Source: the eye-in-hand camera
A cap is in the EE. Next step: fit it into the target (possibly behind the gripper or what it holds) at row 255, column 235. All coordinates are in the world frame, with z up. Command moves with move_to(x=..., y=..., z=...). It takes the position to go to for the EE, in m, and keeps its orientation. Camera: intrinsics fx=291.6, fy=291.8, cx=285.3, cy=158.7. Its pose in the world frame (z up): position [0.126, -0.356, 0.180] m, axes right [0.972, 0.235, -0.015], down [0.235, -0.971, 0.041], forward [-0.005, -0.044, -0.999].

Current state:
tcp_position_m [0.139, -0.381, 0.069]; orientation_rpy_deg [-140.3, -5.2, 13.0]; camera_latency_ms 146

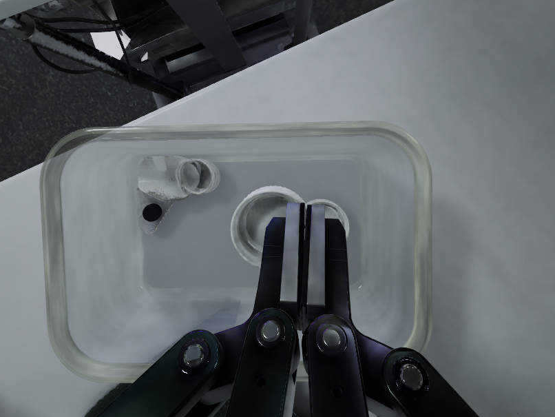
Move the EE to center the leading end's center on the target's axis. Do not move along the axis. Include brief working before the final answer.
Now at [0.139, -0.381, 0.069]
Move by [-0.013, -0.020, 0.000]
x: 0.139 - 0.013 = 0.126
y: -0.381 - 0.020 = -0.401
z: 0.069 + 0.000 = 0.069
Answer: move_to(x=0.126, y=-0.401, z=0.069)
